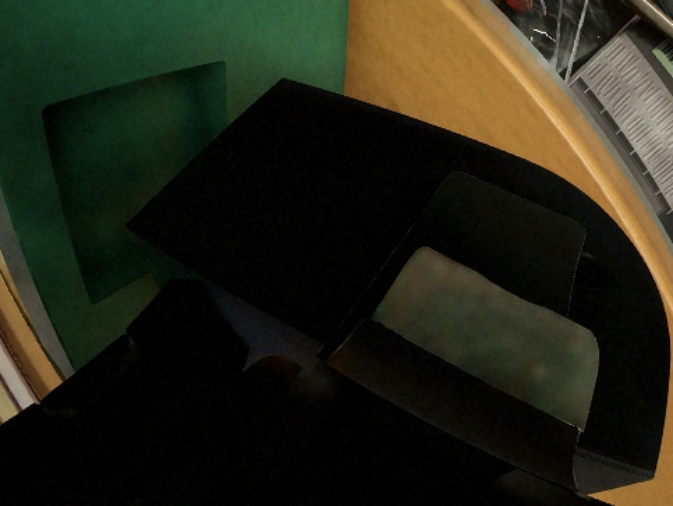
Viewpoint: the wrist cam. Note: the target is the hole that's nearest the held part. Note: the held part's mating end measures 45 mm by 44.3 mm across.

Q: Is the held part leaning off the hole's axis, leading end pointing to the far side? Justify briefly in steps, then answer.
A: If it were straight, the held part would be seen about 52° from end-on
It's seen about 62° from end-on
Its back end leans 62 - 52 = 10° to the far side, so its leading end points to the near side
=> no
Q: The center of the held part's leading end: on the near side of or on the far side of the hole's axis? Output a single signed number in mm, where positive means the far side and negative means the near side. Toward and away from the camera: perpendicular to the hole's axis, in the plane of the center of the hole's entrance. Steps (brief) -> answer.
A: Leading end at (230, 217), hole at (156, 178)
Gap along the axis ≈ 16.9 mm
Pushed straight in, it lands at (179, 193)
Its miss has a component of 27.4 px to the far side
Scale that way ≈ 3.22 px/mm
Offset = 27.4 / 3.22 = 8.5 mm
=> 8.5
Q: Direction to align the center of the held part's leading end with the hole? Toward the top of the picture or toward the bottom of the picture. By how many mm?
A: up, 0.7 mm
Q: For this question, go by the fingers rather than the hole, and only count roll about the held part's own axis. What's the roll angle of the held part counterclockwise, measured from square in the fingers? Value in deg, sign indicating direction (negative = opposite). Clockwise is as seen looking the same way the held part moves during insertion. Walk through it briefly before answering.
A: Across its leading end, its midline runs from (162, 297) to (284, 154)
Square in the fingers, that would run from (158, 290) to (285, 162)
So it's rolled about 7° counterclockwise
=> 7
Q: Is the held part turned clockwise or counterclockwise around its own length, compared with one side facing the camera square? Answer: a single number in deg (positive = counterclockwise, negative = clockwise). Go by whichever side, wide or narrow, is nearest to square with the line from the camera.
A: -31
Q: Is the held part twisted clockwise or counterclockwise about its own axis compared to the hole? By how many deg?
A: counterclockwise, 18 degrees
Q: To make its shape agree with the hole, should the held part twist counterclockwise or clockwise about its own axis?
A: clockwise
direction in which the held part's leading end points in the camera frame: [-0.86, -0.35, 0.37]
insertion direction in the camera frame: [-0.79, -0.30, 0.53]
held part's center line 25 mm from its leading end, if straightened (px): (330, 263)
